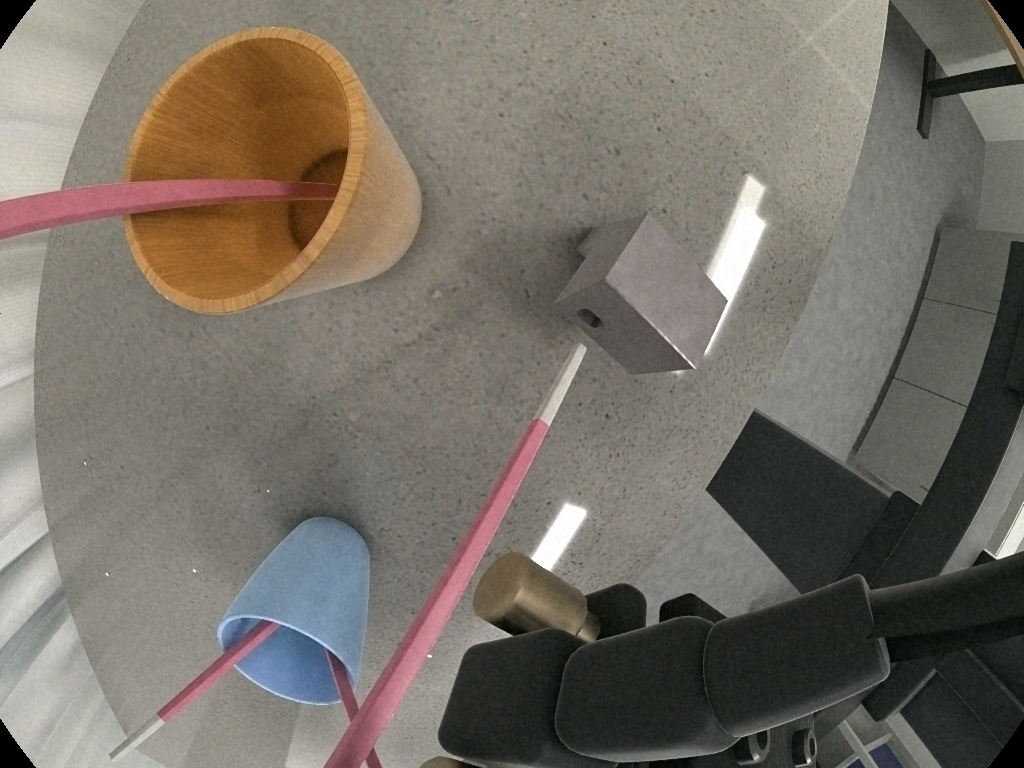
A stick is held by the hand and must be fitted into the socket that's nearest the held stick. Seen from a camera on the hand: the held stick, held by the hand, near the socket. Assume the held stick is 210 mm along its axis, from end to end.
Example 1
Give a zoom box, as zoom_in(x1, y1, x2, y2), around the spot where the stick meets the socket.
zoom_in(530, 300, 630, 400)
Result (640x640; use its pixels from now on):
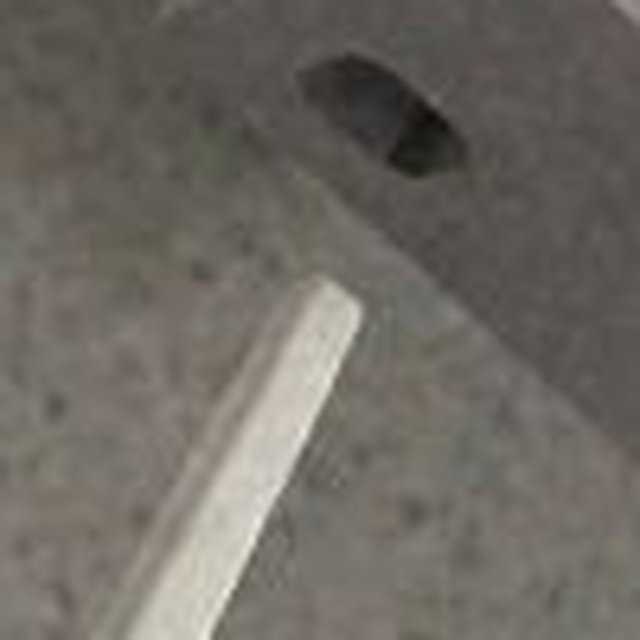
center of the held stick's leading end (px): (328, 294)
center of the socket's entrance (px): (383, 117)
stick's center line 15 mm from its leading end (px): (239, 466)
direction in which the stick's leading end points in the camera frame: [0.45, -0.75, 0.48]

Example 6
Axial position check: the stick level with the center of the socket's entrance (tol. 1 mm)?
no
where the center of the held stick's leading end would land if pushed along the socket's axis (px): (412, 164)

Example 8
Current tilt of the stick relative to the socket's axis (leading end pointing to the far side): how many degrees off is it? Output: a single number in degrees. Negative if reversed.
15.6

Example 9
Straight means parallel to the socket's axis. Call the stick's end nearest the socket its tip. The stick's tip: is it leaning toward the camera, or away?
away

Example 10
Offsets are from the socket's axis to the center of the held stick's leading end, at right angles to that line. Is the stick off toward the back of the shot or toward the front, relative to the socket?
Toward the back

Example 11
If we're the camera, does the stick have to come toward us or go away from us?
toward us

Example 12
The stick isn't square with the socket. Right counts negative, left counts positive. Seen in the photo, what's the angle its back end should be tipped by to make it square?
4.3°

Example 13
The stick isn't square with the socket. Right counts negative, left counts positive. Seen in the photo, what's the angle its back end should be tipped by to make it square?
4.3°

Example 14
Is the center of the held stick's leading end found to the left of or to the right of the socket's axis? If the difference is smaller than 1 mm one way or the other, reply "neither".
right

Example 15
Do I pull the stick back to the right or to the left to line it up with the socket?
left
